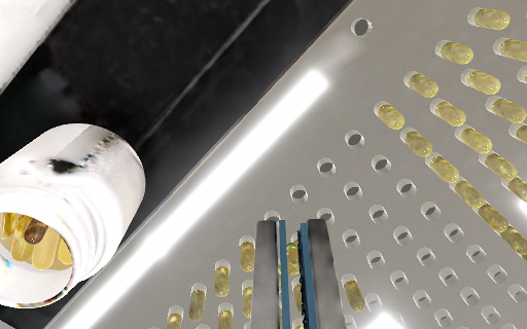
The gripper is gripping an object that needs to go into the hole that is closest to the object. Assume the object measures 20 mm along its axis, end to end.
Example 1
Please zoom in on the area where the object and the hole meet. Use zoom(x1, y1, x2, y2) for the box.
zoom(240, 180, 380, 320)
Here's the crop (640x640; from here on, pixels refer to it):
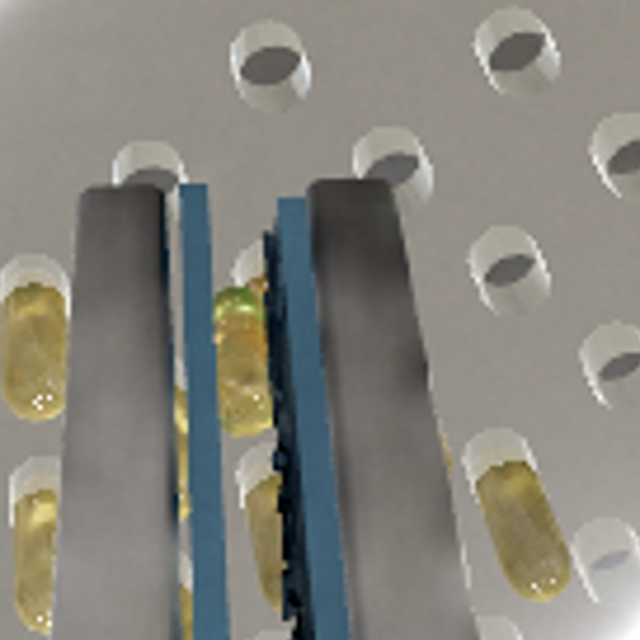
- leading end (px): (235, 311)
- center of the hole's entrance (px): (151, 198)
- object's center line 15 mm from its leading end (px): (241, 384)
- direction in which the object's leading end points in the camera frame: [0.03, -0.18, 0.98]
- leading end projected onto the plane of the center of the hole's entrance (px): (207, 176)
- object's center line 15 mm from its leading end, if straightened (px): (257, 418)
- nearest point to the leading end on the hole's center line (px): (172, 335)
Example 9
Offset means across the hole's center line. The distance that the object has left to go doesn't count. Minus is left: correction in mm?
-5 mm
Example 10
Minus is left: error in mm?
5 mm
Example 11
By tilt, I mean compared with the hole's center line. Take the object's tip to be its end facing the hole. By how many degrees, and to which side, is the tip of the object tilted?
3° to the right
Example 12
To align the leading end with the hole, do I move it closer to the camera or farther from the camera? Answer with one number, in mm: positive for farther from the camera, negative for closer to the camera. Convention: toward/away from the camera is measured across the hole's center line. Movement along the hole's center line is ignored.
1
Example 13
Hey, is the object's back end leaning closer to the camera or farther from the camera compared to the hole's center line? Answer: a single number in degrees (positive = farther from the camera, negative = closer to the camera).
-11
